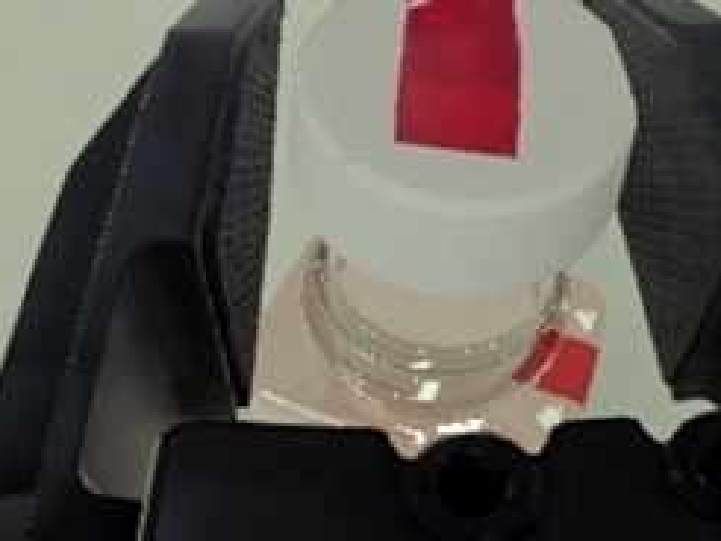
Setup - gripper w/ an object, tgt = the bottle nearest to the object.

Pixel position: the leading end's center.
(457, 153)
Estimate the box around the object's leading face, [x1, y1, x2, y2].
[288, 42, 620, 297]
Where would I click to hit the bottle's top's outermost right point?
(570, 259)
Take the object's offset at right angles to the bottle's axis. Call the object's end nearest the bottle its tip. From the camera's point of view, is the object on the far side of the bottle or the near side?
The near side
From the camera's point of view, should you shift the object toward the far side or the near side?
The far side
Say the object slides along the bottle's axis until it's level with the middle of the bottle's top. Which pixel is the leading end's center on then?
(442, 253)
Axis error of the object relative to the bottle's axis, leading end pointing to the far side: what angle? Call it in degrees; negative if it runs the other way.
0
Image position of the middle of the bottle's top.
(444, 244)
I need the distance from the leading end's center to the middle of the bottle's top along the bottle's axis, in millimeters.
22.0 mm
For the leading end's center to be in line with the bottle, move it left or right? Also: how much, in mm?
Right, 0.2 mm
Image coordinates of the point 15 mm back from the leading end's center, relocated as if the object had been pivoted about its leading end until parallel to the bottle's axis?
(470, 65)
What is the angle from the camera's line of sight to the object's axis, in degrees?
40 degrees
